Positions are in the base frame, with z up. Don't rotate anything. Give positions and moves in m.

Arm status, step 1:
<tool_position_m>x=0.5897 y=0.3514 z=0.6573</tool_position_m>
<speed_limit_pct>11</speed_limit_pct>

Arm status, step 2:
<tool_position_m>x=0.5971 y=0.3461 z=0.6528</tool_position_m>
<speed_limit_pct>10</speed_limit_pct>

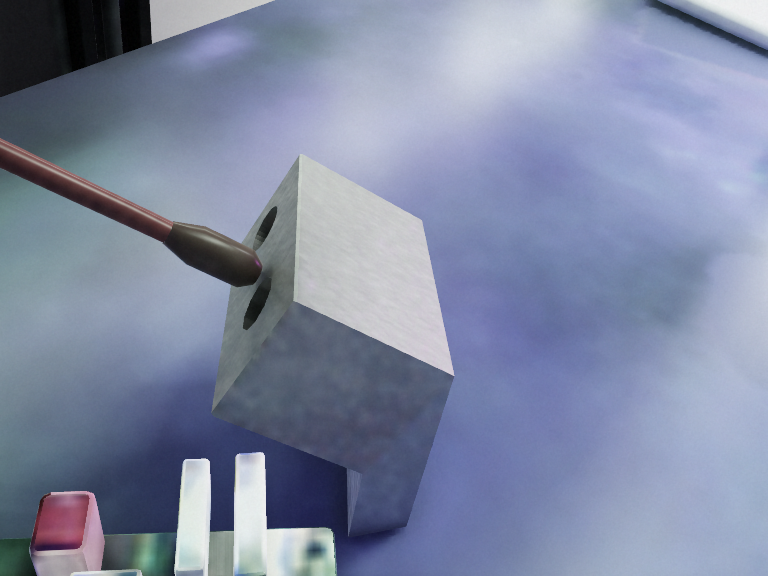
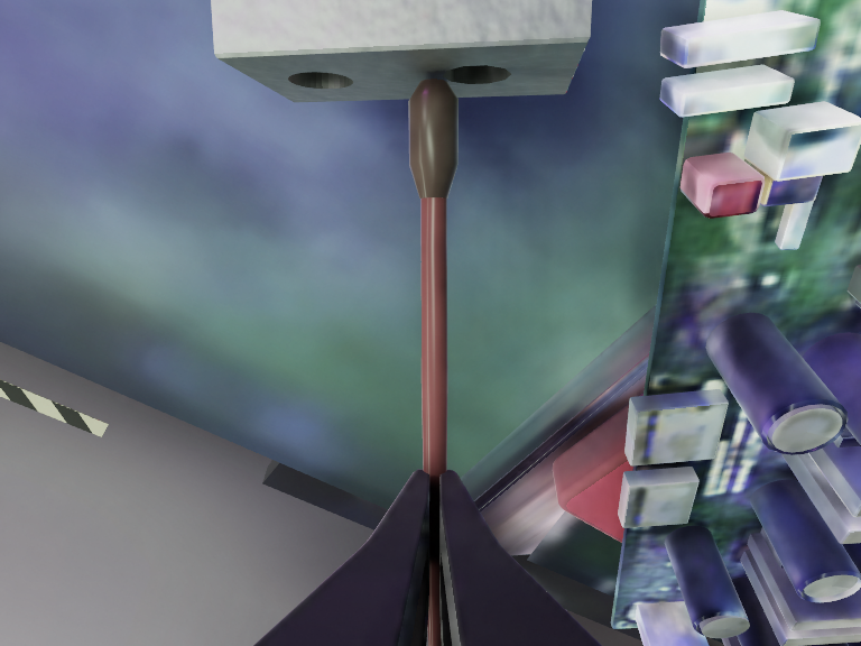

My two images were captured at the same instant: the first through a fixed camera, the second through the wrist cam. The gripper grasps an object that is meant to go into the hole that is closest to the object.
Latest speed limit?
10%
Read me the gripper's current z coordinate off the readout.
0.6528 m
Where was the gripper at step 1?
x=0.5897 y=0.3514 z=0.6573
